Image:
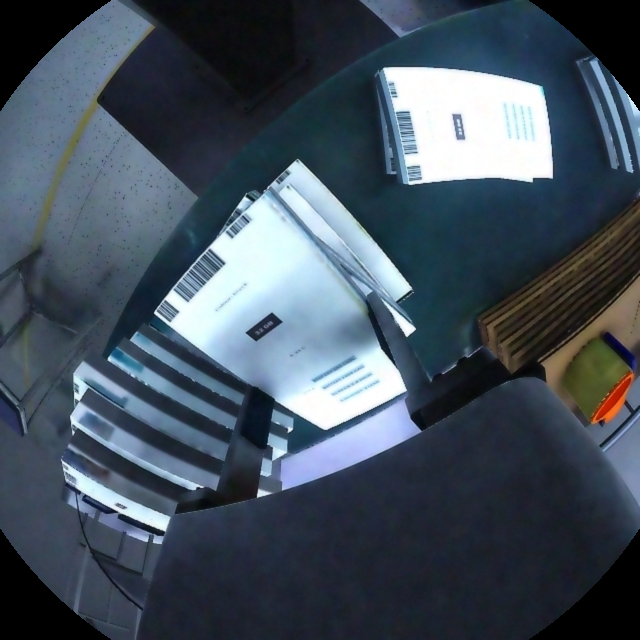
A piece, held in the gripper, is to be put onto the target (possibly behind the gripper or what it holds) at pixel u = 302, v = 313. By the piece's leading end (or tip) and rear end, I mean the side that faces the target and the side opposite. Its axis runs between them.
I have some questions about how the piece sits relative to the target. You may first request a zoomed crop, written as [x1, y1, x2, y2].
[70, 100, 430, 460]
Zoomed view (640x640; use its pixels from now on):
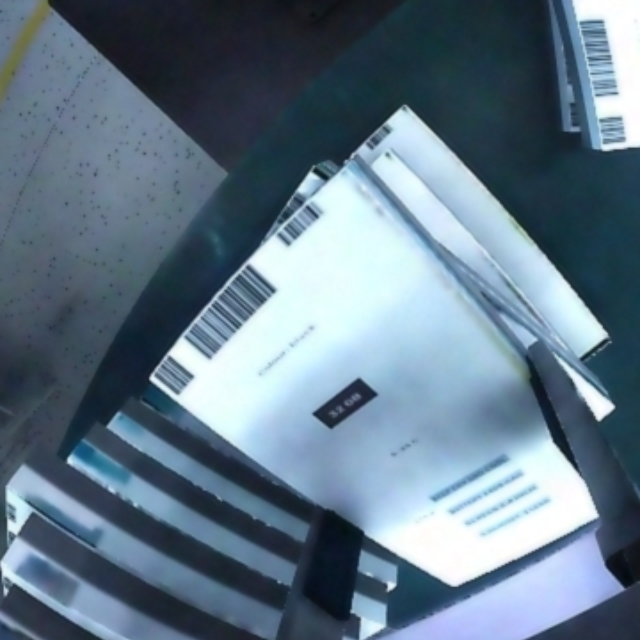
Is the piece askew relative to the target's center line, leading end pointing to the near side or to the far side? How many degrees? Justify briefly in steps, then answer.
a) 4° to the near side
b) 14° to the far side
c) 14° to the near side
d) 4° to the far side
If it were straight, the piece would be seen about 34° from end-on
It's seen about 38° from end-on
Its rear end leans 38 - 34 = 4° to the far side, so its leading end points to the near side
=> a
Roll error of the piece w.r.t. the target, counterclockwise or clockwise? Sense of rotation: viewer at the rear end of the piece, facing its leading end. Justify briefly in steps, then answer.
Across its leading end, its midline runs from (332, 462) to (516, 336)
Matched to the target, that would run from (348, 472) to (500, 320)
So it's rolled about 11° clockwise
=> clockwise
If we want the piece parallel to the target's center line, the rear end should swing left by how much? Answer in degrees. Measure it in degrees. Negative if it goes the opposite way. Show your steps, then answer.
Leading end at (415, 405)
20 mm back along its center line: (416, 443)
If it were straight, that would be at (415, 440)
The difference has a component of 1.1 px right
At about 3.1 px/mm, that's 1.1 / 3.1 = 0.4 mm
Its rear end leans asin(0.4 / 20) = 1° that way, so its leading end points left
=> +1
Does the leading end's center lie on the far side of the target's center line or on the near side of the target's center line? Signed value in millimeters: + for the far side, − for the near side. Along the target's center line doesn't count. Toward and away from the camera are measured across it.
-0.1
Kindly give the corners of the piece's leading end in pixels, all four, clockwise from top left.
(357, 153), (611, 457), (450, 544), (177, 338)
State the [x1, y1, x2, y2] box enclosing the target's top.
[197, 163, 616, 521]
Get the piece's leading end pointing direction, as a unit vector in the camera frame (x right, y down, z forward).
[-0.06, -0.59, 0.80]
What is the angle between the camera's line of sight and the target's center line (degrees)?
31
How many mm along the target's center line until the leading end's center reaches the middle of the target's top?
18.1 mm
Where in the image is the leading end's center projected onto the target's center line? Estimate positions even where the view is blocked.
(412, 405)
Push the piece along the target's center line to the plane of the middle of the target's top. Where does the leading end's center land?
(415, 379)
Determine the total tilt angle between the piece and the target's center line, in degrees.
4
